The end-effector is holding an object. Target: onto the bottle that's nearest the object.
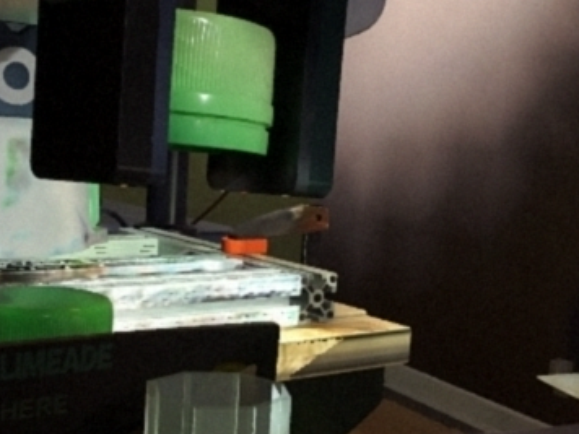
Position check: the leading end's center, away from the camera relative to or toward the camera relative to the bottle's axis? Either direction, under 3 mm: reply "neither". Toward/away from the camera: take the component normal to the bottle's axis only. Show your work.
Leading end at (179, 148), bottle at (218, 389)
Gap along the axis ≈ 32.6 mm
Pushed straight on, it lands at (169, 367)
Its miss has a component of 20.2 px away from the camera
Scale that way ≈ 1.77 px/mm
Offset = 20.2 / 1.77 = 11.4 mm
=> Away
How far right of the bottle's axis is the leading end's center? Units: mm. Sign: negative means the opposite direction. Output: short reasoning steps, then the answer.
Leading end at (179, 148), bottle at (218, 389)
Gap along the axis ≈ 32.6 mm
Pushed straight on, it lands at (169, 367)
Its miss has a component of 49.7 px left
Scale that way ≈ 7.0 px/mm
Offset = 49.7 / 7.0 = 7.1 mm
=> -7.1
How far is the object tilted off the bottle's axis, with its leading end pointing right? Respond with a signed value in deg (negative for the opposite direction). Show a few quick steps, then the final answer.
Leading end at (179, 148)
10 mm back along its center line: (184, 78)
If it were straight, that would be at (183, 77)
The difference has a component of 1.1 px right
At about 7.12 px/mm, that's 1.1 / 7.12 = 0.2 mm
Its back end leans asin(0.2 / 10) = 1° that way, so its leading end points left
=> -1
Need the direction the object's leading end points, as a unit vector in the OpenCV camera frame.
[-0.08, 0.99, 0.09]
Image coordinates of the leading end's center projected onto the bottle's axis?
(231, 155)
